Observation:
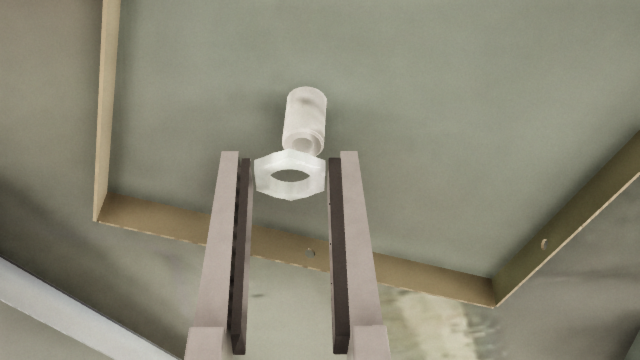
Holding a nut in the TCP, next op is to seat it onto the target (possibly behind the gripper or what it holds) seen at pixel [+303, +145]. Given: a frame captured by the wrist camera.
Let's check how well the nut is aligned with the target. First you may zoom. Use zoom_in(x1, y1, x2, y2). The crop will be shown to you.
zoom_in(230, 90, 360, 220)
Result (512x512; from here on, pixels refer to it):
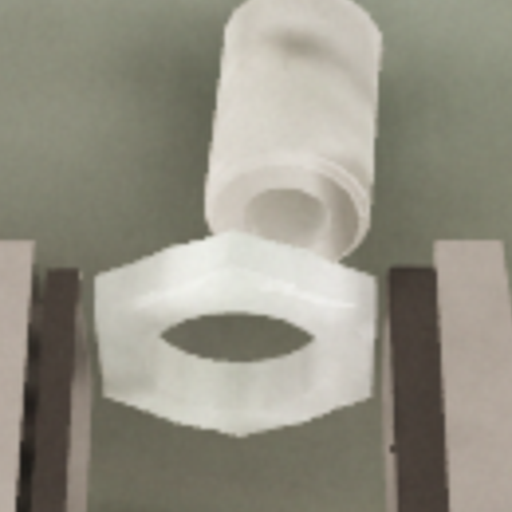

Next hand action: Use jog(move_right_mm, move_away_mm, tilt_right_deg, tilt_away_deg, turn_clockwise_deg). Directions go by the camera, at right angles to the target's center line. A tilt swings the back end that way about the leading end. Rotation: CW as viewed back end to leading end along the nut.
jog(2.6, 0.0, -4, -9, 0)
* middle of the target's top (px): (287, 219)
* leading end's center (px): (237, 314)
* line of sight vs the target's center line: 45 degrees
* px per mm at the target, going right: 15.2
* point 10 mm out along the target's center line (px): (277, 331)
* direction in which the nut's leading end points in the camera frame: [-0.01, -0.84, 0.54]
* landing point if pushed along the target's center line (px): (247, 215)
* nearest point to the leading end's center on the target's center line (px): (278, 318)
